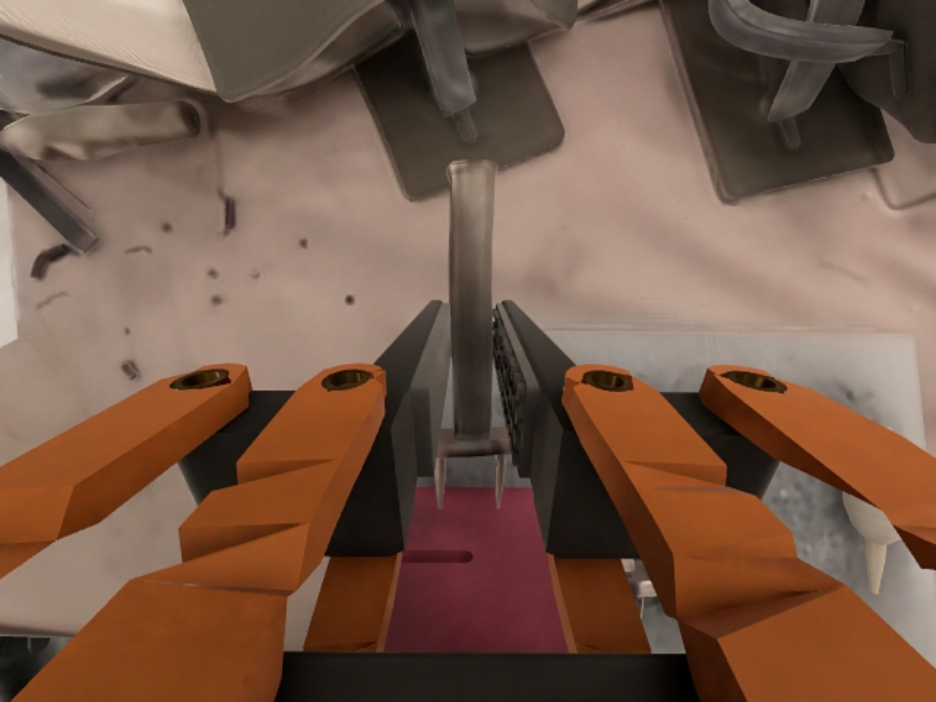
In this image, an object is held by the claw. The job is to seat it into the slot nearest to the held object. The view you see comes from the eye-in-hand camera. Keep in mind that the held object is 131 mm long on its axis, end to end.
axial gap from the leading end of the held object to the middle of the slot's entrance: 9.6 mm
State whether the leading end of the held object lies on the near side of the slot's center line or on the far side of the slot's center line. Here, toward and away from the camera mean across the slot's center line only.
far side
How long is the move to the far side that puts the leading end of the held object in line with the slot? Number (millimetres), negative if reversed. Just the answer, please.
-16.0
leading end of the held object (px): [468, 507]
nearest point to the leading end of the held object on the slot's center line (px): [431, 528]
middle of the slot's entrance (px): [430, 556]
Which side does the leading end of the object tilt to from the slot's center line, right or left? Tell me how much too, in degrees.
right, 1°
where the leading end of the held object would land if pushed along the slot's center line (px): [468, 531]
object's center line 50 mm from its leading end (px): [468, 394]
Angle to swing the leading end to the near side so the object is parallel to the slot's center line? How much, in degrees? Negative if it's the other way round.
+15
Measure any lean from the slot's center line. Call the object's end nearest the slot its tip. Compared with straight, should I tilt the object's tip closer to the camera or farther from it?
Closer to the camera.
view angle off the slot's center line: 59°
